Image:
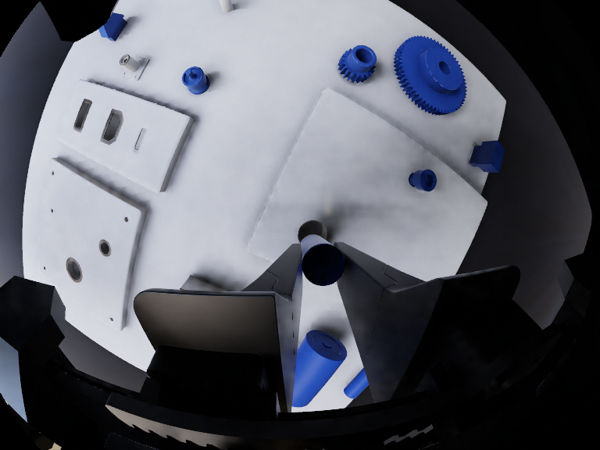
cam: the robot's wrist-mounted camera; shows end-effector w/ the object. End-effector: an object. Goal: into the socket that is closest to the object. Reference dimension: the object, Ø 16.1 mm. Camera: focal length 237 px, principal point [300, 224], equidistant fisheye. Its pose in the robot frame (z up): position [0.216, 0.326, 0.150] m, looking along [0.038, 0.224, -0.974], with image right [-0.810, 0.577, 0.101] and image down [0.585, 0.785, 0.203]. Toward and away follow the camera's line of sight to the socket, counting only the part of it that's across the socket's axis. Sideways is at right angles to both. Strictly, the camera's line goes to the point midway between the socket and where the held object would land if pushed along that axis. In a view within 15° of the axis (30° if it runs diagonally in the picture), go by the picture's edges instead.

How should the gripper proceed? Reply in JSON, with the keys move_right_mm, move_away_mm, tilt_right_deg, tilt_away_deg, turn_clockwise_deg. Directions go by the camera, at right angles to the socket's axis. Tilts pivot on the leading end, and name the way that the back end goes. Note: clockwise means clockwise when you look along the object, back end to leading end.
{"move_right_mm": 3.6, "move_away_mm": -6.6, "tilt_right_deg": -1, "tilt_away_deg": 11, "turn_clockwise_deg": 0}

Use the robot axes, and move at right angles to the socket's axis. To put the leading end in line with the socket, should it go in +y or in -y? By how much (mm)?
6 mm -y

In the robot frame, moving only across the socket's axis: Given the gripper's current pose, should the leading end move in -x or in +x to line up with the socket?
-x

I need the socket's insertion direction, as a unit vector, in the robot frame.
[0.00, 0.00, -1.00]
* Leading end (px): [313, 248]
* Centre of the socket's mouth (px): [312, 234]
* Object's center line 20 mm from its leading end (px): [316, 253]
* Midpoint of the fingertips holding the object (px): [314, 253]
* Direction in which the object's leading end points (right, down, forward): [-0.02, -0.03, 1.00]
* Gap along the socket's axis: 2 mm
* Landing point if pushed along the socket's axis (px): [312, 247]
